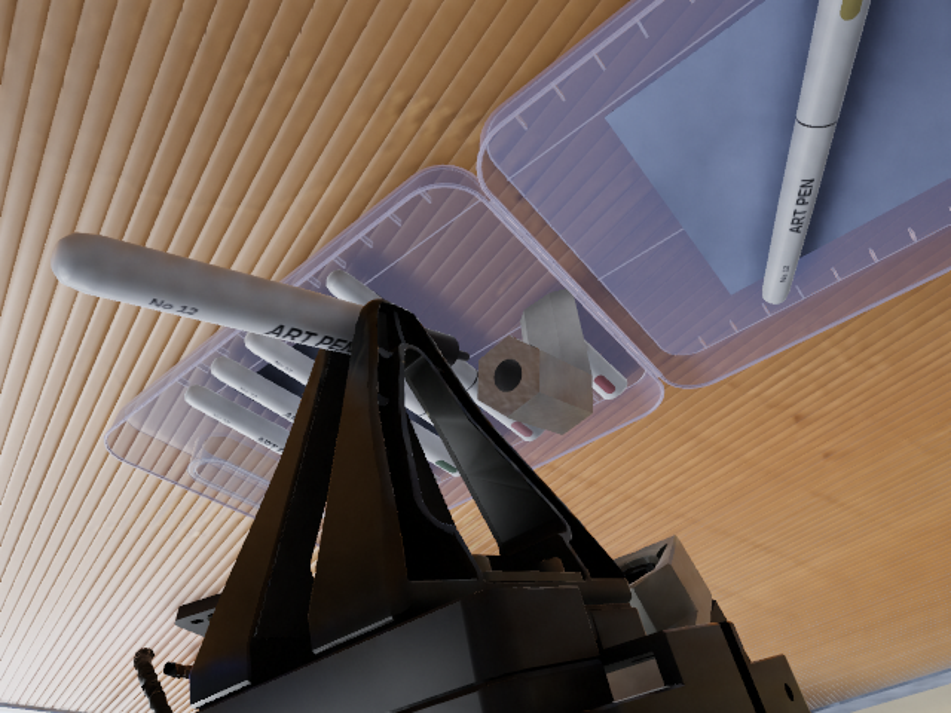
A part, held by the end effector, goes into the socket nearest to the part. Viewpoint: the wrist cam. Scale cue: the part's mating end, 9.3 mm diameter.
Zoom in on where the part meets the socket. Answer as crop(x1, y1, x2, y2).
crop(440, 300, 590, 450)
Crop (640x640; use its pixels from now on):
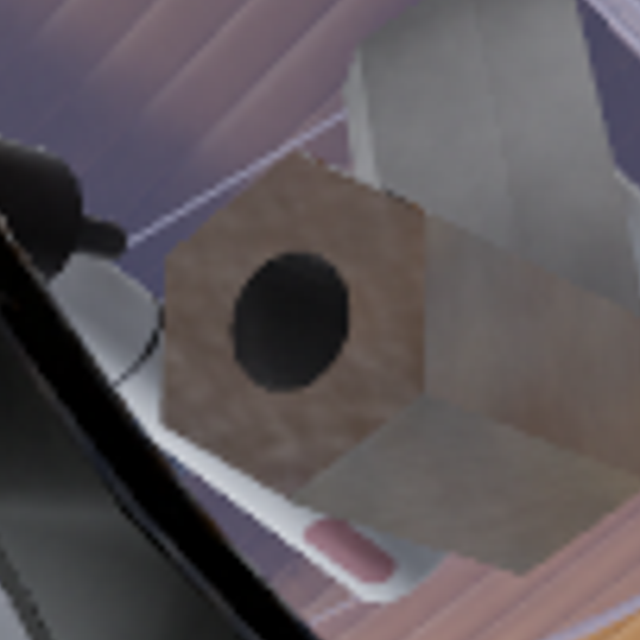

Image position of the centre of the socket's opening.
[289, 321]

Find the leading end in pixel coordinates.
[120, 244]

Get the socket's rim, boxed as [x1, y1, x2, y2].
[231, 251, 350, 391]

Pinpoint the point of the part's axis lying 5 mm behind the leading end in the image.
[71, 233]

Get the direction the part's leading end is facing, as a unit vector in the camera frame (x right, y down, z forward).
[0.61, 0.15, 0.78]

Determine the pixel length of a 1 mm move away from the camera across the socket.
11.1

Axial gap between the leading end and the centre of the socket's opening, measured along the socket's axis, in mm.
26.2 mm

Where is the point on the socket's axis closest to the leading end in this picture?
[72, 233]

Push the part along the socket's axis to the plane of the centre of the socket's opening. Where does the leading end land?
[336, 332]

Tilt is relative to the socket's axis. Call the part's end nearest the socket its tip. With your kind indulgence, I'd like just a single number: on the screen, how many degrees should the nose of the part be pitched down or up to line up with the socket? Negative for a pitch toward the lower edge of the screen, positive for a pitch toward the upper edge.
-6°

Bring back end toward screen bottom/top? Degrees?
Toward screen top, 6°

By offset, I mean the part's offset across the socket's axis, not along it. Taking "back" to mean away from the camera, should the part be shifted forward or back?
back
